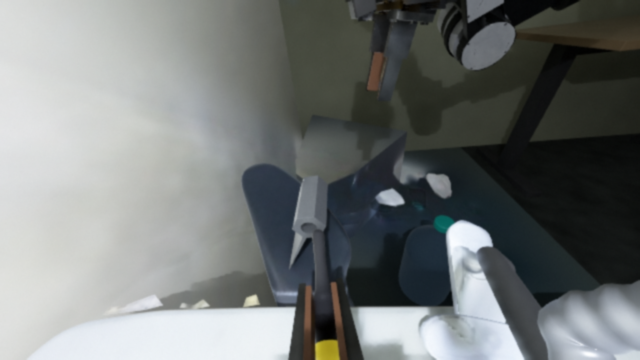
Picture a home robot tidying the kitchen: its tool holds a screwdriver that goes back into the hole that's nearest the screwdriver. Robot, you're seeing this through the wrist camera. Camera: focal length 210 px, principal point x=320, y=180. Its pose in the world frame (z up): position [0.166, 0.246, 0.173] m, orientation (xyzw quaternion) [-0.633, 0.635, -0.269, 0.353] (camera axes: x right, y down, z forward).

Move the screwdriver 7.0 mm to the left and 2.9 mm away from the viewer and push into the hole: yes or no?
No. Tilt the screwdriver's rear end 7° to the left, pivoting on its leading end. Then make that move, and push it straight in.
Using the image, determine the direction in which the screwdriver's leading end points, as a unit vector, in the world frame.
[0.99, 0.12, 0.02]
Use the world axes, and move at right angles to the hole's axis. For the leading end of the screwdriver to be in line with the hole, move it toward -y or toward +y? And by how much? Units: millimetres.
+y, 7.4 mm
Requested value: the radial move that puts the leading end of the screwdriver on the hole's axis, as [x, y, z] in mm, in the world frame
[0.0, 7.4, -1.5]
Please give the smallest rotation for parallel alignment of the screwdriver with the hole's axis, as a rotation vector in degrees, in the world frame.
[0, 1, -7]
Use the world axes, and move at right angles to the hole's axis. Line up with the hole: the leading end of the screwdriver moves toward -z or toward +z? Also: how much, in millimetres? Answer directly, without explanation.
-z, 1.5 mm
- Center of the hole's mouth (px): x=309, y=228
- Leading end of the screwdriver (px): x=317, y=231
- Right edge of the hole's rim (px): x=317, y=228
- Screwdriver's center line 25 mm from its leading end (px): x=320, y=261
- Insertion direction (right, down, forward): [0.05, -0.61, 0.79]
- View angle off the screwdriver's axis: 52°
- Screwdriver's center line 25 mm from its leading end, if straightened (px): x=315, y=261
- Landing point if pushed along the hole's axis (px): x=318, y=226
